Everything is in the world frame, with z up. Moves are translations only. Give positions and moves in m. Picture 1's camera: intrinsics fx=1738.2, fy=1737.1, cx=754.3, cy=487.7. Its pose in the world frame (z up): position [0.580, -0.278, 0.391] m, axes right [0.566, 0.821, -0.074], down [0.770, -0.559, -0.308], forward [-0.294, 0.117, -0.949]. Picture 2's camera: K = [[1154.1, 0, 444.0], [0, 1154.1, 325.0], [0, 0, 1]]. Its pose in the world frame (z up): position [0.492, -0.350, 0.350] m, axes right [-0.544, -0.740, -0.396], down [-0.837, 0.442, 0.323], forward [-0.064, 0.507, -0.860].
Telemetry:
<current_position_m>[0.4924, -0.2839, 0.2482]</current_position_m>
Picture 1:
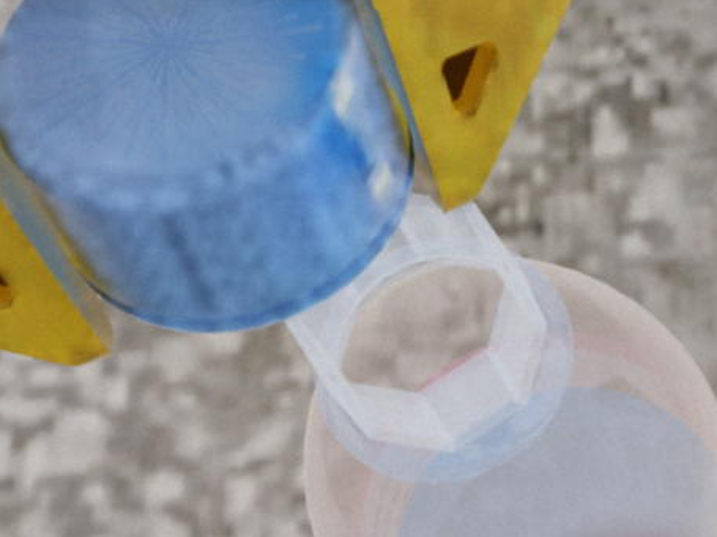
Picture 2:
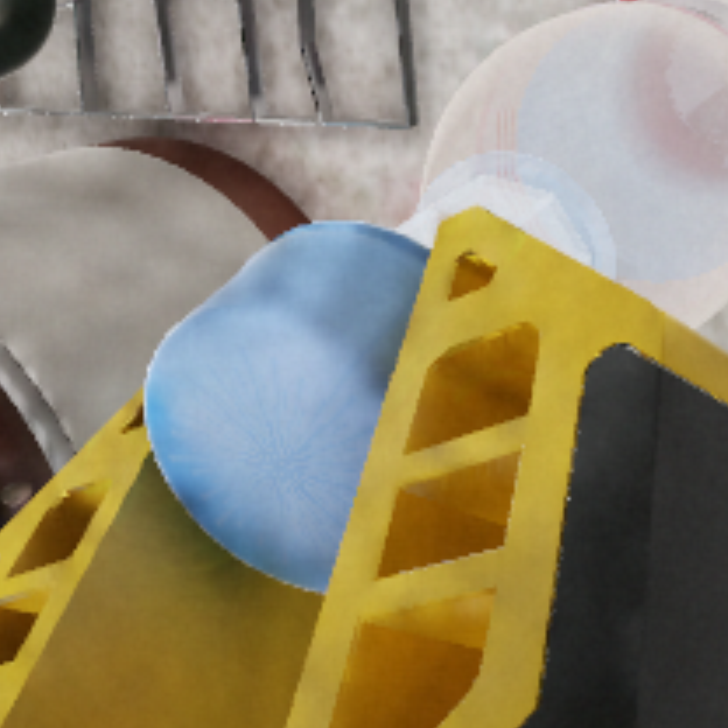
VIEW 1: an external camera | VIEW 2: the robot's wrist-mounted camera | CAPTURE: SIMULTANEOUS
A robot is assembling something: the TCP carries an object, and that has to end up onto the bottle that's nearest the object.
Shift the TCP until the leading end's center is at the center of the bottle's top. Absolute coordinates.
[0.4911, -0.2769, 0.2132]
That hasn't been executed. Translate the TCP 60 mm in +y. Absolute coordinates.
[0.4924, -0.2239, 0.2482]
